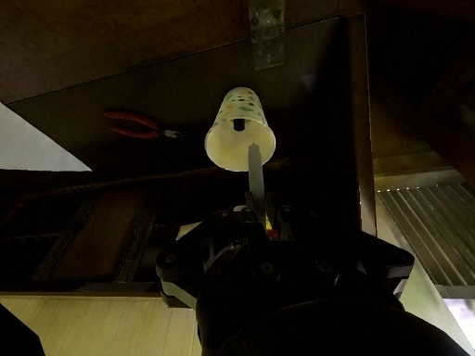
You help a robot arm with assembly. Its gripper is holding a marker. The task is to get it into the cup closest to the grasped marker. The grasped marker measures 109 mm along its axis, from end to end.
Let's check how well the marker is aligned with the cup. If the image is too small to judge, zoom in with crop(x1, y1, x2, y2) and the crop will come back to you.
crop(230, 40, 410, 220)
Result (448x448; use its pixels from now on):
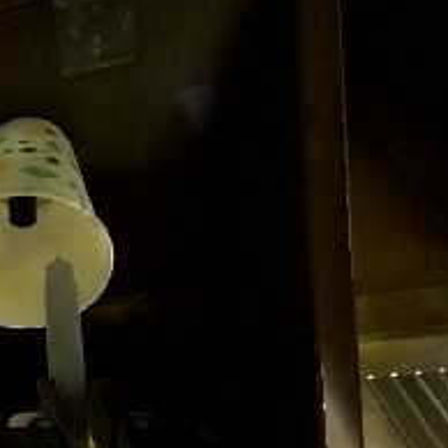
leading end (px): [58, 257]
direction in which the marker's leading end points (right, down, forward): [-0.02, -0.91, 0.41]
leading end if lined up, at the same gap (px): [25, 271]
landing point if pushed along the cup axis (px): [58, 257]

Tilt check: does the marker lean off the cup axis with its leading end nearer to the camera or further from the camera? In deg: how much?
14 degrees nearer

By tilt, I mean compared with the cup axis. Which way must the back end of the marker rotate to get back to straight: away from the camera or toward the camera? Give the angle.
Toward the camera, 14°

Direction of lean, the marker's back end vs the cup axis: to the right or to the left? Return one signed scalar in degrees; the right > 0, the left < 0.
1

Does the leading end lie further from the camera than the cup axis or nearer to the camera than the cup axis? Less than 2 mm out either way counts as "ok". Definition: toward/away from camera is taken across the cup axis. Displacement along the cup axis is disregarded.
nearer

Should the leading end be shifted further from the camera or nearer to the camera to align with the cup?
further

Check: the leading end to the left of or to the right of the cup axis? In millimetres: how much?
17 mm right

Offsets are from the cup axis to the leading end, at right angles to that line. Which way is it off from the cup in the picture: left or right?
Right
